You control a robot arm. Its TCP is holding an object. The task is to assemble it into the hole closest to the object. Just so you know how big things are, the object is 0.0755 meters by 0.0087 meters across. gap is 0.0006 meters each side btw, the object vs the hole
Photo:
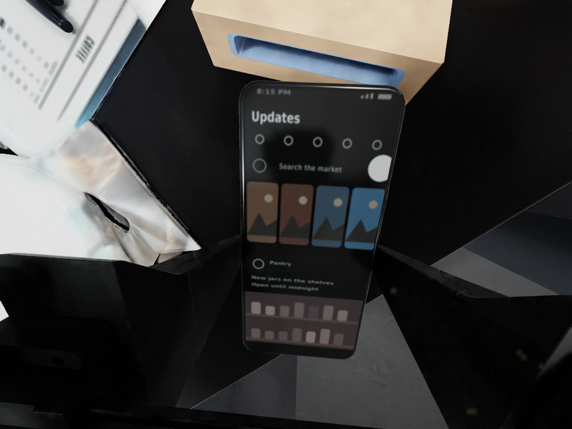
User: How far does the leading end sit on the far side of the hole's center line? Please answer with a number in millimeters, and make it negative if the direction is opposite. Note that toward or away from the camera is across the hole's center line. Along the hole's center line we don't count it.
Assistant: -2

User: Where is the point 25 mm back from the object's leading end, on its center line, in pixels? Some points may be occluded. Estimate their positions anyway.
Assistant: [316, 143]

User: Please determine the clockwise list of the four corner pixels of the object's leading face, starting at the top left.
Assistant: [247, 78], [401, 83], [392, 90], [251, 85]

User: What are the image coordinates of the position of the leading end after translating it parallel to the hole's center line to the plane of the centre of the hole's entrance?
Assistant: [327, 62]

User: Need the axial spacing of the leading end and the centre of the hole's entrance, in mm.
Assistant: 12

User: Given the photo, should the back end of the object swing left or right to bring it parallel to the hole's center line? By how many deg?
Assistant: 10.7° left

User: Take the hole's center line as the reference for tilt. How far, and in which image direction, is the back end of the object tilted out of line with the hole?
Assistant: 10.7° to the right

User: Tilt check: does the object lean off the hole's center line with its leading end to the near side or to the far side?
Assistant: Near side

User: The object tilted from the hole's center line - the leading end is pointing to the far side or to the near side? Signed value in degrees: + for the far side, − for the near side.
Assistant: -24.2

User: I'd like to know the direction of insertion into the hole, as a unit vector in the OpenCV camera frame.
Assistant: [0.24, -0.96, 0.14]

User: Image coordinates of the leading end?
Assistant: [321, 84]

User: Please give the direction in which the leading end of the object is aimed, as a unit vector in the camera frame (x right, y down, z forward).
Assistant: [0.05, -0.96, -0.28]
